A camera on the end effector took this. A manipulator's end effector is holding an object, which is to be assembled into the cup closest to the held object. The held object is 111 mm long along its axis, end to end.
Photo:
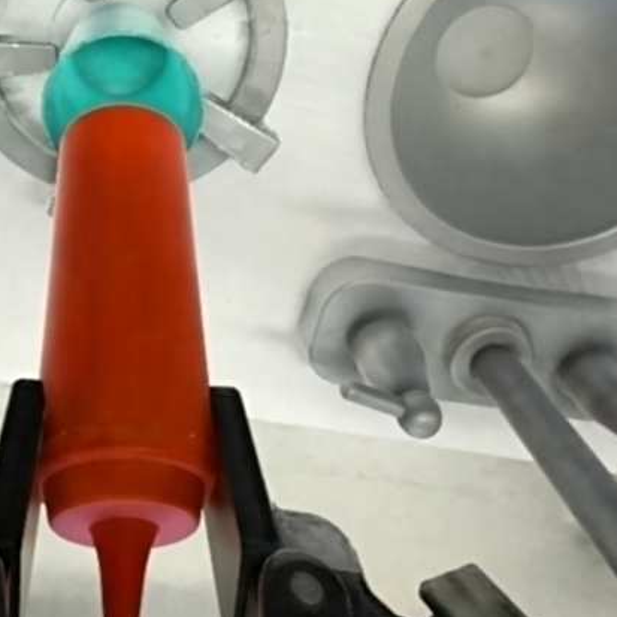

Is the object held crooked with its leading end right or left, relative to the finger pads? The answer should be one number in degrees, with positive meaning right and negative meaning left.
-1.1

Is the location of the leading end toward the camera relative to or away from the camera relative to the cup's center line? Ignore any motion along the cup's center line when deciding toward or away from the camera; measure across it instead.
Away

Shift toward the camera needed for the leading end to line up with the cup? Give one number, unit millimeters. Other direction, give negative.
6.6

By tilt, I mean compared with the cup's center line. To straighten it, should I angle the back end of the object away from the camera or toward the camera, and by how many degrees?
Toward the camera, 22.0 degrees

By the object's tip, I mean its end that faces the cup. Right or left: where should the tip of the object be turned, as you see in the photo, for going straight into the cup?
left

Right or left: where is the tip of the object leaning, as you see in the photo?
right

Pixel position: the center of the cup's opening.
(122, 110)

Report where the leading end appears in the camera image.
(122, 149)

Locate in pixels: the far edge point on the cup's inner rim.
(126, 181)

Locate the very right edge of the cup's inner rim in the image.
(200, 106)

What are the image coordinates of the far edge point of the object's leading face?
(125, 190)

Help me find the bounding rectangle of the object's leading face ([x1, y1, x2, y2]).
[60, 103, 184, 190]

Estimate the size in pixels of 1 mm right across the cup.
3.4

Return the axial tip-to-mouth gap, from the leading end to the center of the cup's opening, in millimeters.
12.5 mm

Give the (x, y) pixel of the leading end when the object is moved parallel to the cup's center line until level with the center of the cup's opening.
(121, 132)

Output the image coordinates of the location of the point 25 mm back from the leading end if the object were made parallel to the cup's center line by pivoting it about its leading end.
(124, 191)
